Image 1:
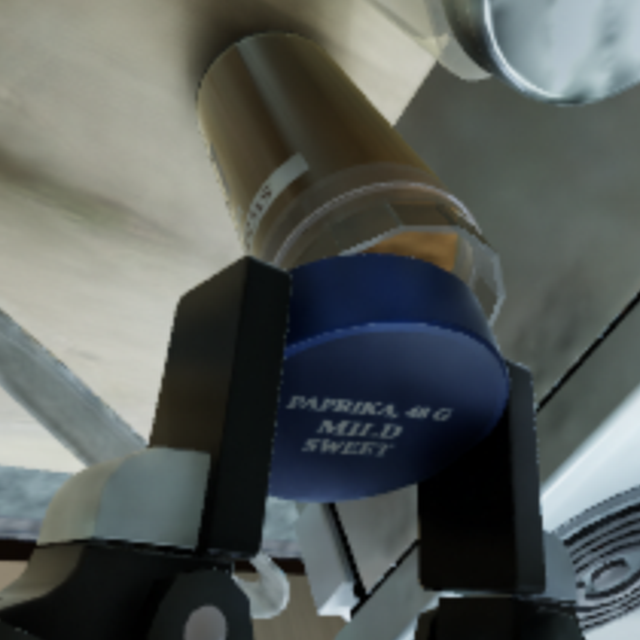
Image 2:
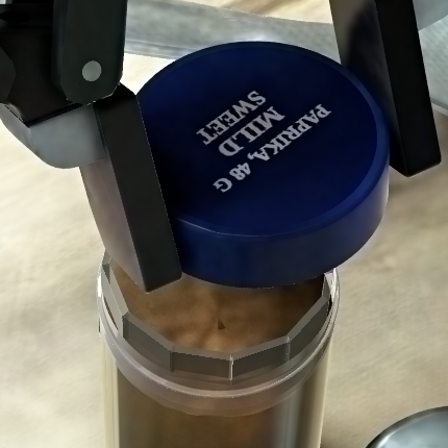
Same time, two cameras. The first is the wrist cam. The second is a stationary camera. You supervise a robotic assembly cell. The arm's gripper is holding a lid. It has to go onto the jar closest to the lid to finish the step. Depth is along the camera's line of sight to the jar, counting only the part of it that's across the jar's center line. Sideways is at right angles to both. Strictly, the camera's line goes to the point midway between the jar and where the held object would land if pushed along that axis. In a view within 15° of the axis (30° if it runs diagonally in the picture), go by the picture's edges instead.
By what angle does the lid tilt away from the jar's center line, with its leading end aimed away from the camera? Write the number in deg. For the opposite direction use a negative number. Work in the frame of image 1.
-3
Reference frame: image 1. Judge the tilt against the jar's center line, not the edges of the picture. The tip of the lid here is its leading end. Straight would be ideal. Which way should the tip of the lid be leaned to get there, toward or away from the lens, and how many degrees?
Away from the lens, 3°
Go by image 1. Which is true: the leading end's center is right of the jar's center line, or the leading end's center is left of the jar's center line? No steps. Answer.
Left
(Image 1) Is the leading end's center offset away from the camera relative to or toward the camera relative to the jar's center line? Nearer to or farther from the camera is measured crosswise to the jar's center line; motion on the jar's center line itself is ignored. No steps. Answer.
Toward
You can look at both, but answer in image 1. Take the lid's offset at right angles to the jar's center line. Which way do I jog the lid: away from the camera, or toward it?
away
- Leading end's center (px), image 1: (346, 359)
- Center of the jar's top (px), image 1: (400, 322)
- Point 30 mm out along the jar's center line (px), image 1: (475, 449)
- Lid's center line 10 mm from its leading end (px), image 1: (357, 408)
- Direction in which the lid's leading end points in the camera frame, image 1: [-0.17, -0.68, 0.72]
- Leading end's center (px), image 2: (255, 184)
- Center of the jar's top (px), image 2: (220, 255)
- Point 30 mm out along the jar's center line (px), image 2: (225, 167)
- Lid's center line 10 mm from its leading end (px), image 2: (255, 147)
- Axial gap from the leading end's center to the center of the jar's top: 7 mm
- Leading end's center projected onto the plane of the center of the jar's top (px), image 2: (253, 203)
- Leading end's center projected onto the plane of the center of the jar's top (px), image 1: (334, 333)
